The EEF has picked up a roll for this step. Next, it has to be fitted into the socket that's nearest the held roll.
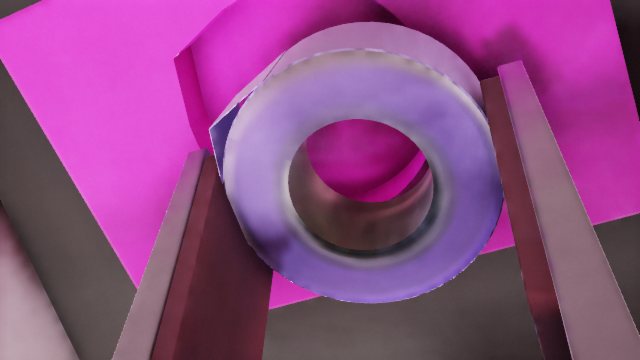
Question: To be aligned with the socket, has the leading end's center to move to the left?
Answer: yes

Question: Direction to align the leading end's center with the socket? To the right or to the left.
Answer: left
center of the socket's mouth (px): (300, 107)
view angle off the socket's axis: 22 deg
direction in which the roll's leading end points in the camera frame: [0.15, -0.43, 0.89]
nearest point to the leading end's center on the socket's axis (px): (292, 123)
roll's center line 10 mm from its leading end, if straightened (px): (355, 165)
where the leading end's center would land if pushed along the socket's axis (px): (365, 124)
